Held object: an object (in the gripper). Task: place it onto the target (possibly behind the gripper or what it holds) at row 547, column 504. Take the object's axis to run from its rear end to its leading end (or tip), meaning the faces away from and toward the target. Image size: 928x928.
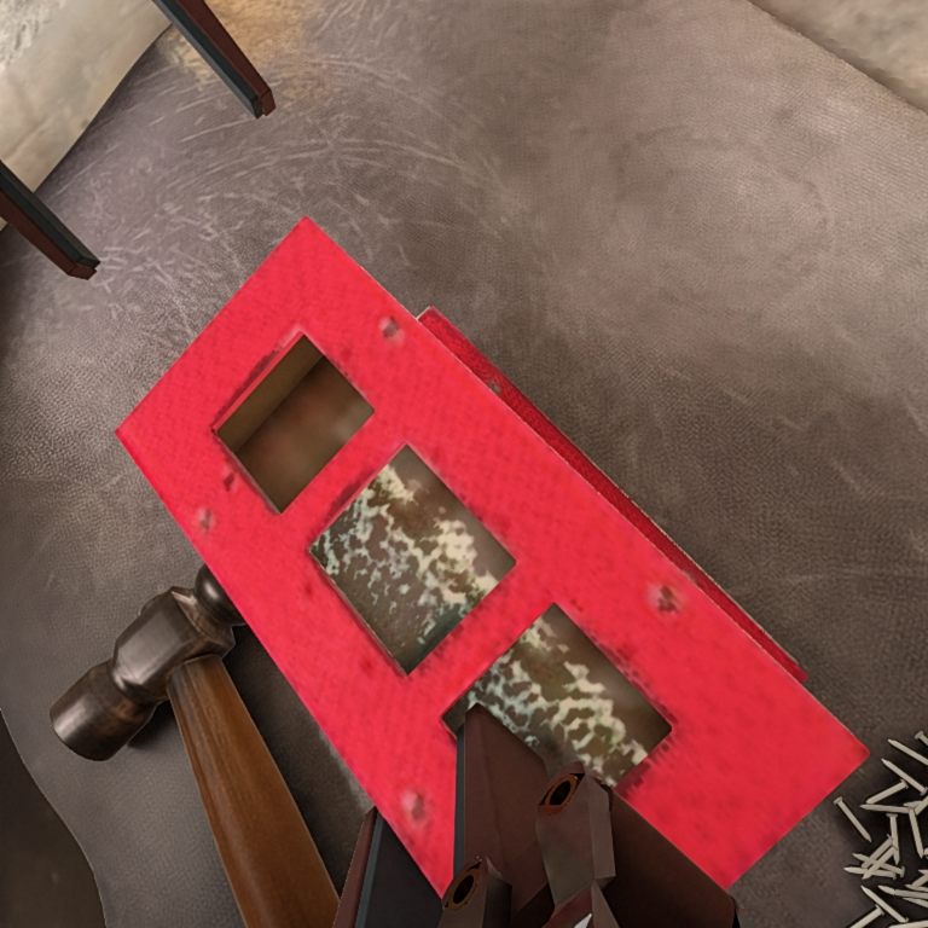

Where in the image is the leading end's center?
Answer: (466, 571)
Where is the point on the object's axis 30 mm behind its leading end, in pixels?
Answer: (420, 559)
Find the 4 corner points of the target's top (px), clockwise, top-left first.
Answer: (272, 449), (433, 303), (811, 677), (599, 870)
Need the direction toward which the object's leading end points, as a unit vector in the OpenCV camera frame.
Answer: [0.36, 0.22, 0.90]
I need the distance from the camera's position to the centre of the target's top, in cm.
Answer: 26.4 cm
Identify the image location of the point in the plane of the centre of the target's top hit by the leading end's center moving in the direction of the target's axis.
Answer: (504, 597)
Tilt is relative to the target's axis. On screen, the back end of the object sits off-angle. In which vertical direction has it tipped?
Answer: Down
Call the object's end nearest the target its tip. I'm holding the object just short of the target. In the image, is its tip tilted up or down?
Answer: Up
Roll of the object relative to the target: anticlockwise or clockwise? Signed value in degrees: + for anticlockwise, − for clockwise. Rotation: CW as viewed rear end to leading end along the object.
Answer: 2
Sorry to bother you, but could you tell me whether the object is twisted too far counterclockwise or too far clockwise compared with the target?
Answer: Counterclockwise
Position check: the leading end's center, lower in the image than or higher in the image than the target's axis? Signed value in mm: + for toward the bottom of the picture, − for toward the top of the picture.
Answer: 16.8
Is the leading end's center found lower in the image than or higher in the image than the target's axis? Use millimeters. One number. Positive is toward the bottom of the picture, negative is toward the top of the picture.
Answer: 16.8
